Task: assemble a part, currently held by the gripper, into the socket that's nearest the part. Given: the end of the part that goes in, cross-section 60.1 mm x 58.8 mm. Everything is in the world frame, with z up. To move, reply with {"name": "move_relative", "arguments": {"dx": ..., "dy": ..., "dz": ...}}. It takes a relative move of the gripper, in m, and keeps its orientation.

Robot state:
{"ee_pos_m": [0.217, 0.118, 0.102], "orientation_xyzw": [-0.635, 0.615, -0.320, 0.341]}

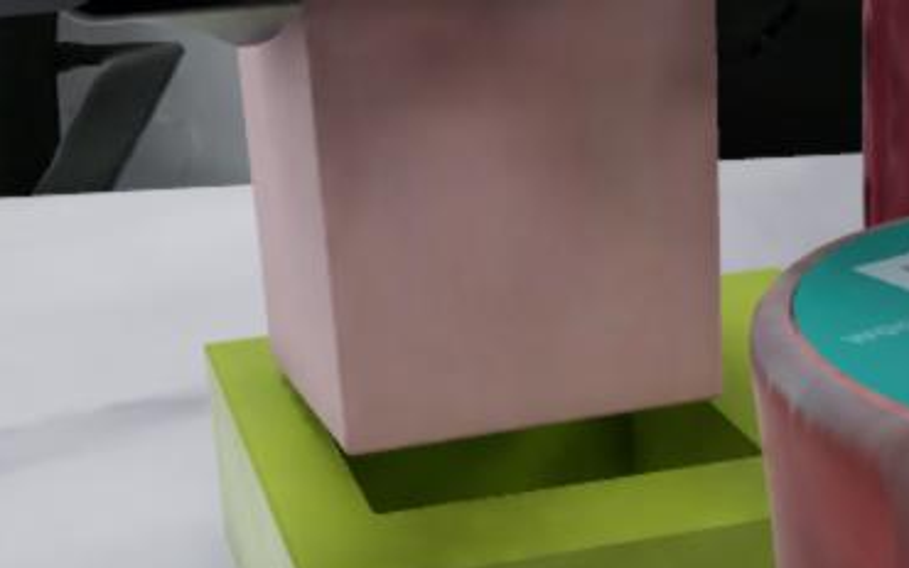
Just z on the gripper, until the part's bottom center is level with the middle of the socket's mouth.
{"name": "move_relative", "arguments": {"dx": 0.000, "dy": 0.000, "dz": -0.005}}
